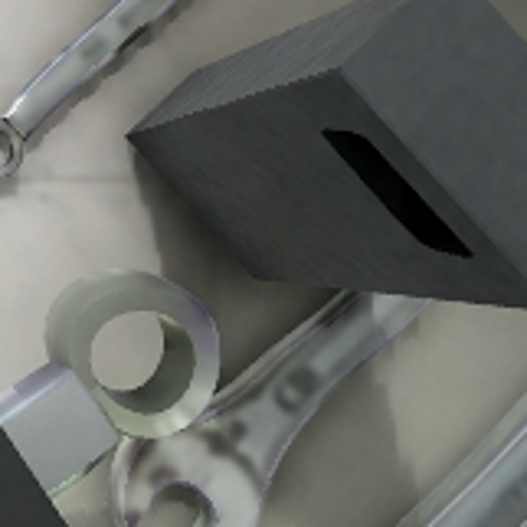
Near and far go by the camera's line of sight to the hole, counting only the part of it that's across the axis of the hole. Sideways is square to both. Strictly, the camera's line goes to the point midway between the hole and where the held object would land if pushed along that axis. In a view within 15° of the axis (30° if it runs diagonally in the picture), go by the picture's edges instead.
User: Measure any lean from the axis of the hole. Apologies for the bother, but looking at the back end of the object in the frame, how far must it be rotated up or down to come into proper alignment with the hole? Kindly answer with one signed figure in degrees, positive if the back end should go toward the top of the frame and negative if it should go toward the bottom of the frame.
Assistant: -9°
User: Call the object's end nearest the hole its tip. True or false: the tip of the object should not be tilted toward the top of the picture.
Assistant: False
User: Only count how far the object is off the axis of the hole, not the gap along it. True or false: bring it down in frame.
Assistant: True
